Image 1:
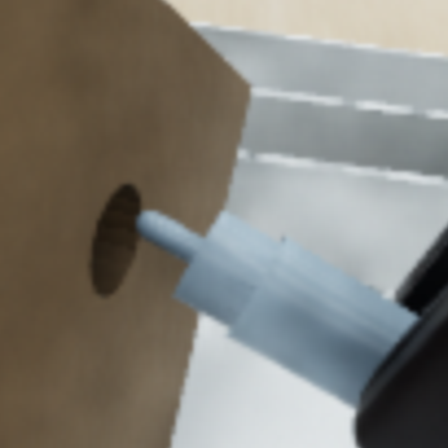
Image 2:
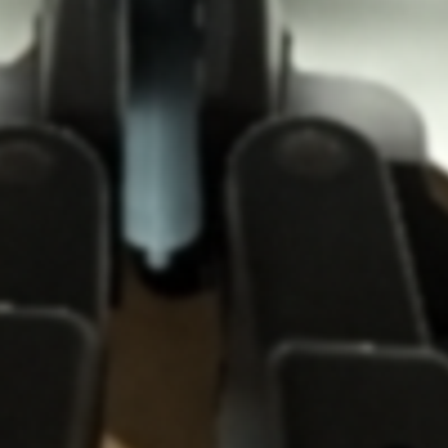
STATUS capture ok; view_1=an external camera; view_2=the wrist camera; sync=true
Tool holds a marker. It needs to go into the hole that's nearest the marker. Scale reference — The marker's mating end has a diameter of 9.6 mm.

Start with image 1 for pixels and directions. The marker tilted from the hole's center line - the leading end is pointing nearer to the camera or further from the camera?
Nearer
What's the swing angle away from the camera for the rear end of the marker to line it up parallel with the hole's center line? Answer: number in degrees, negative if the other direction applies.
-13.9
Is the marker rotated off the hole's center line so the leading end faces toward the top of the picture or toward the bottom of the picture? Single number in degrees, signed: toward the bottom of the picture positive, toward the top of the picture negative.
-17.4
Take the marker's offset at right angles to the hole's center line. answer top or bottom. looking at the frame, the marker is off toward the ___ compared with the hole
top
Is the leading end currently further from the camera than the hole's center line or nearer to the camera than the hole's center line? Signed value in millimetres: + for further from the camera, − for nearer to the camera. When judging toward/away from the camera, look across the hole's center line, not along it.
1
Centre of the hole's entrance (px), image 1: [117, 240]
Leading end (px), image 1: [137, 217]
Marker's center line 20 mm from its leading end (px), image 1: [317, 323]
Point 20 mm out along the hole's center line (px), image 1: [321, 289]
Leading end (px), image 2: [158, 265]
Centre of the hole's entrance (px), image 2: [177, 258]
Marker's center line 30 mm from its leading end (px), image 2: [163, 56]
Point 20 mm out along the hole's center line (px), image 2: [177, 176]
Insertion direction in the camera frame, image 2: [-0.01, 0.51, 0.86]
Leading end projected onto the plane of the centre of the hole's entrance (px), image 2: [158, 269]
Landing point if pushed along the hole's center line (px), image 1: [126, 214]
